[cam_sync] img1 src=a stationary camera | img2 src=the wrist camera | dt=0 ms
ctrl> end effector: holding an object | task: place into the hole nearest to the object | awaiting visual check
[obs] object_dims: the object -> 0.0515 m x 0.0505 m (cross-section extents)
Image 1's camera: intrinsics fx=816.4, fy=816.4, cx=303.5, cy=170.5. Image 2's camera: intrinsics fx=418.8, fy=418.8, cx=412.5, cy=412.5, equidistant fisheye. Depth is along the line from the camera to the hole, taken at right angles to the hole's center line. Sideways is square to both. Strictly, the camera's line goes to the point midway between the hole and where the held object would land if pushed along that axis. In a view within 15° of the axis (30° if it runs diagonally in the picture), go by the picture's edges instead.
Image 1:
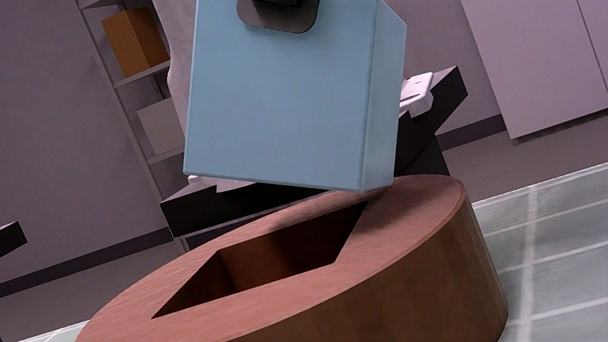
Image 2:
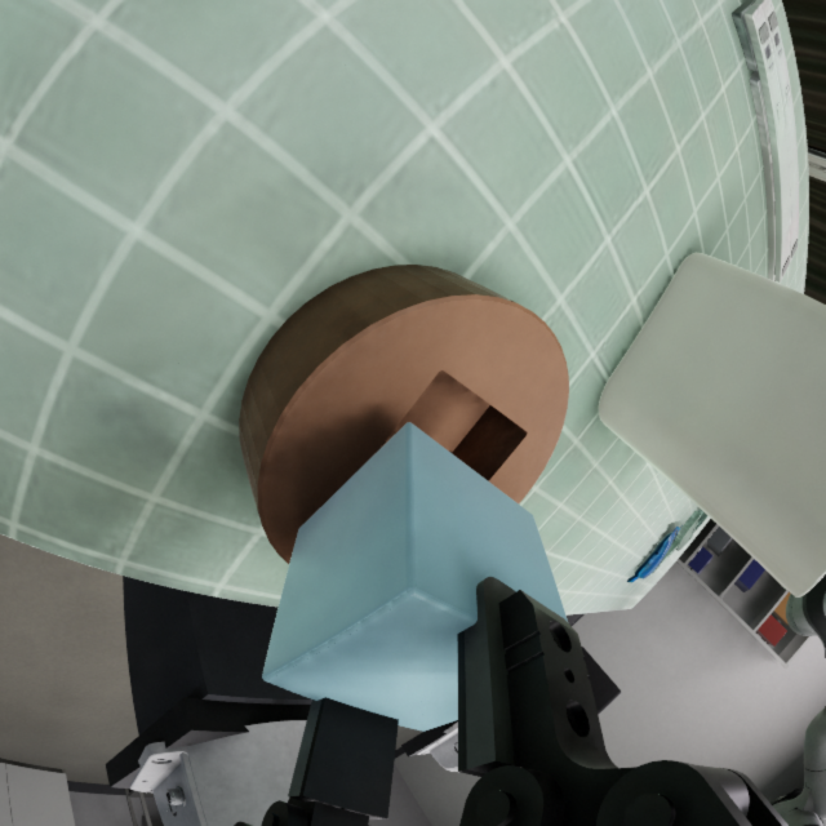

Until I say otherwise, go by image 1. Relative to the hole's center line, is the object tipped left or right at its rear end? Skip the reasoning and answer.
right
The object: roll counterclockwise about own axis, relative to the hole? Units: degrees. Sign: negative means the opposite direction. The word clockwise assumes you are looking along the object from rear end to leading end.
-0.3
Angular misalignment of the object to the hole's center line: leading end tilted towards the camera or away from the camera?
towards
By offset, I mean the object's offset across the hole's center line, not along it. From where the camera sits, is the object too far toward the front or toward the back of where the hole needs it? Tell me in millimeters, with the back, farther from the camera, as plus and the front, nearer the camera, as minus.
+7.4 mm
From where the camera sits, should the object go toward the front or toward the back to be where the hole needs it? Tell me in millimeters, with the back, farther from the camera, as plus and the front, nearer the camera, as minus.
-7.4 mm
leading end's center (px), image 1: (295, 180)
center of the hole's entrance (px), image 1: (267, 255)
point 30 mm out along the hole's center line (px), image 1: (227, 160)
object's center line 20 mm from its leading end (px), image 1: (300, 113)
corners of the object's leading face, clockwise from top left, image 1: (181, 174), (245, 170), (393, 185), (360, 193)
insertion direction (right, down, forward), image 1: [0.37, 0.92, 0.15]
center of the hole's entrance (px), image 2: (439, 470)
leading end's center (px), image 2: (415, 524)
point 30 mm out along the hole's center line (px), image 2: (490, 532)
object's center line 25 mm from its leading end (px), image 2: (416, 591)
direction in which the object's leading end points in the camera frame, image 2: [-0.01, -0.48, 0.88]
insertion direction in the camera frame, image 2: [-0.46, -0.51, 0.72]
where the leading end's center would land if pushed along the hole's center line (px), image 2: (391, 490)
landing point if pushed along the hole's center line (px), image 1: (315, 229)
